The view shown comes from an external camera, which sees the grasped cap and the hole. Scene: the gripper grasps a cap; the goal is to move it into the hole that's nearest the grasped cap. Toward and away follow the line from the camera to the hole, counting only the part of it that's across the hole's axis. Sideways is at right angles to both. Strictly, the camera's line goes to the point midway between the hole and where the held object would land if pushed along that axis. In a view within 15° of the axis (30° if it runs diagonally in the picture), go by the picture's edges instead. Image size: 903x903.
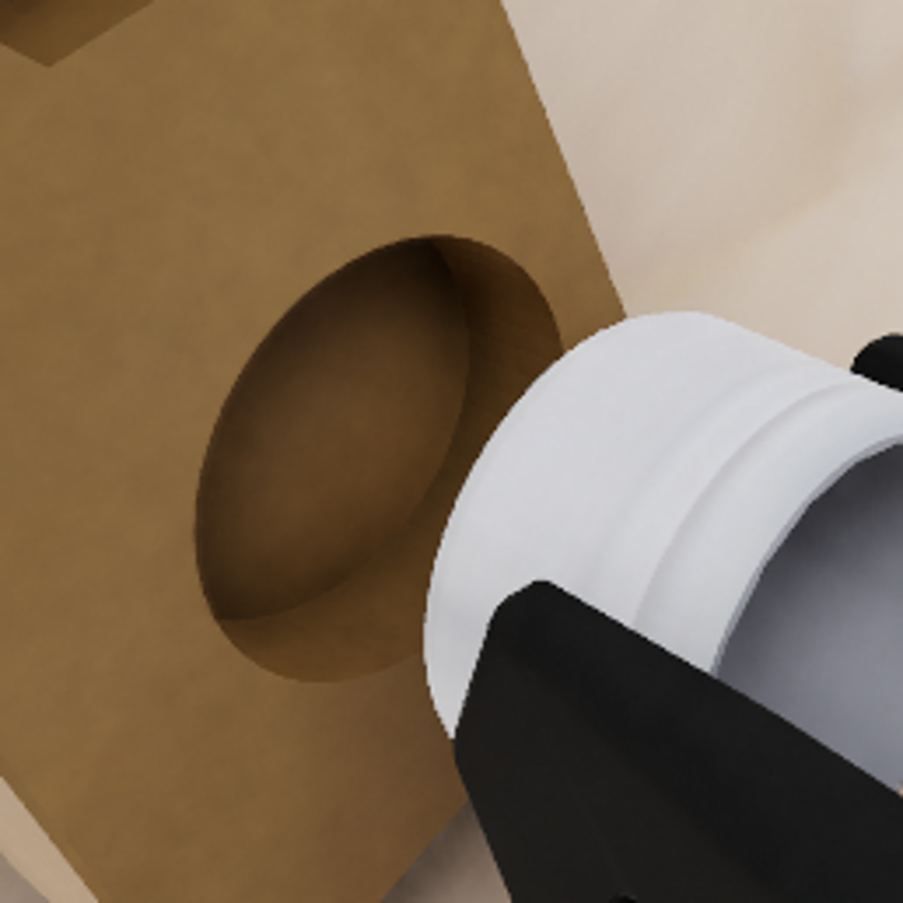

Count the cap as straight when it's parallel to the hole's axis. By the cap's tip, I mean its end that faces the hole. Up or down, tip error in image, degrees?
Up 2°
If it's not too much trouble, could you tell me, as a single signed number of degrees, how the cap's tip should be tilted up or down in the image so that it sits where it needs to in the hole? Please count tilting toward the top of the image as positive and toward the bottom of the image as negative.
-2°
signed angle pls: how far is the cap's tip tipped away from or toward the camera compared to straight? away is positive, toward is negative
-2°
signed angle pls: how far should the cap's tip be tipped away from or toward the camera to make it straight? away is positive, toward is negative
+2°
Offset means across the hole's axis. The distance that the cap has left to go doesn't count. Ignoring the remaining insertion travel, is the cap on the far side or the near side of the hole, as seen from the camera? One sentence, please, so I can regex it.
It is on the near side.
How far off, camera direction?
2.5 mm too close to the camera.
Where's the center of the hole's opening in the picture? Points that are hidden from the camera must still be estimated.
[399, 455]
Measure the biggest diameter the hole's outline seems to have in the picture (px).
479 px
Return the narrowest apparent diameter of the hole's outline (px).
328 px
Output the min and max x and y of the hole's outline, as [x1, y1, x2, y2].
[195, 235, 565, 682]
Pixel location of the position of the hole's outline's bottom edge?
[283, 677]
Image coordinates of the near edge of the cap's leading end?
[459, 463]
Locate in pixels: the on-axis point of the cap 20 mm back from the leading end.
[827, 654]
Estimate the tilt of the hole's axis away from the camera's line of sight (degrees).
44 degrees
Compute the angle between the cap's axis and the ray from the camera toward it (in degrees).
53 degrees
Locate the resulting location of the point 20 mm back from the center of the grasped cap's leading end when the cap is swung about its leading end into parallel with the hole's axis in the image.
[826, 639]
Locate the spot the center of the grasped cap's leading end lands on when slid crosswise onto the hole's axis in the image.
[610, 558]
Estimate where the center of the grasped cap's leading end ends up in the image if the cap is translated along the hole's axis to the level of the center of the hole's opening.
[386, 430]
